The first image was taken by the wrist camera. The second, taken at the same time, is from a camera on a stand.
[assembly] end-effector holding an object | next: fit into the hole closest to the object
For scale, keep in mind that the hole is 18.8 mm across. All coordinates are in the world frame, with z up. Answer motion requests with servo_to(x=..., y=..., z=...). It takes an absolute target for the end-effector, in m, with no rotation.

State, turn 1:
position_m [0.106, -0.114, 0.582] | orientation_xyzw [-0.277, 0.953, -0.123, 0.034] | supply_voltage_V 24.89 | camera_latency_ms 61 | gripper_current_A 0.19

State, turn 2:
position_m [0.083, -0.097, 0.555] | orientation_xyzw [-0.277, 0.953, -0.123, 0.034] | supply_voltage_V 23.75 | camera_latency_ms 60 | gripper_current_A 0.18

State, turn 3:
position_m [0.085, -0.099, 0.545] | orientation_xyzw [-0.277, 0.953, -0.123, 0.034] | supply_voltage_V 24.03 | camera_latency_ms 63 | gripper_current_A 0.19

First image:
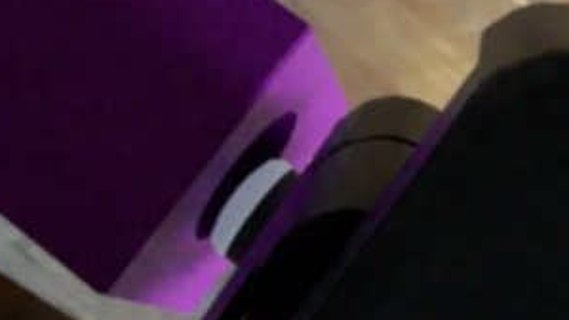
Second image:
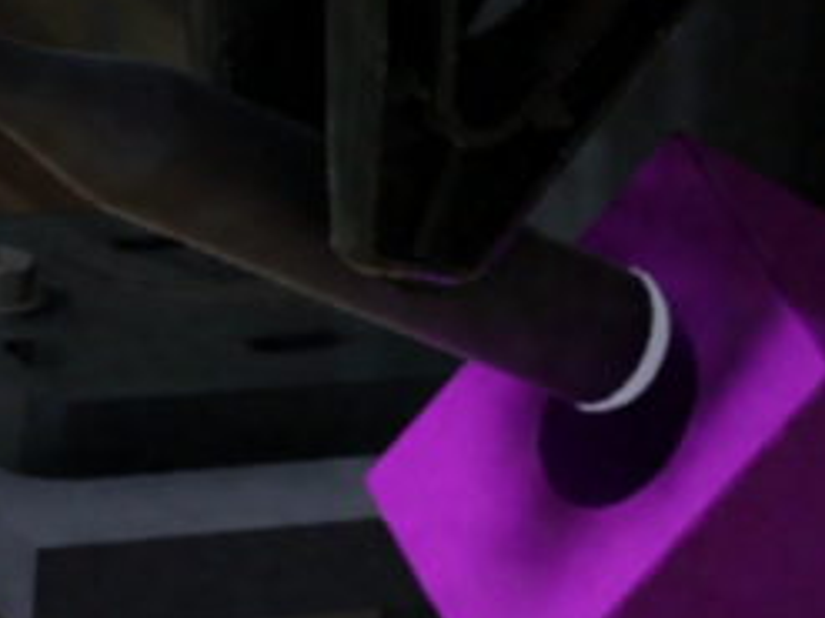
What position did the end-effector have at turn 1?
[0.106, -0.114, 0.582]
